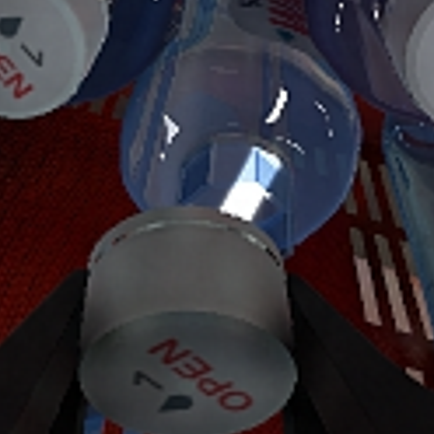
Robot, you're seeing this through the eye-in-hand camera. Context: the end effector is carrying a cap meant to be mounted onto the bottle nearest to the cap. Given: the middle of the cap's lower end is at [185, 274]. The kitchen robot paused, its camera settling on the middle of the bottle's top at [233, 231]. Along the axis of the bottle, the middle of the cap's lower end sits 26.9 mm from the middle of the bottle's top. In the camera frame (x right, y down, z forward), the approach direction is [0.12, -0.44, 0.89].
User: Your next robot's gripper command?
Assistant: Swing the cap's back end 6° left and 6° toward the camera, pivoting on its leading end. Move the cap 8.1 mm right and 12.2 mm away from the camera. Then slide it straight on.
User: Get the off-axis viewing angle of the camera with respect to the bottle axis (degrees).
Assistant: 40°
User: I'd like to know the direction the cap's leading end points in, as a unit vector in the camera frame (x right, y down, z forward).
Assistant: [0.01, -0.54, 0.84]
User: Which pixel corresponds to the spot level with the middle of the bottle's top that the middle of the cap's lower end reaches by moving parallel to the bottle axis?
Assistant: [197, 179]
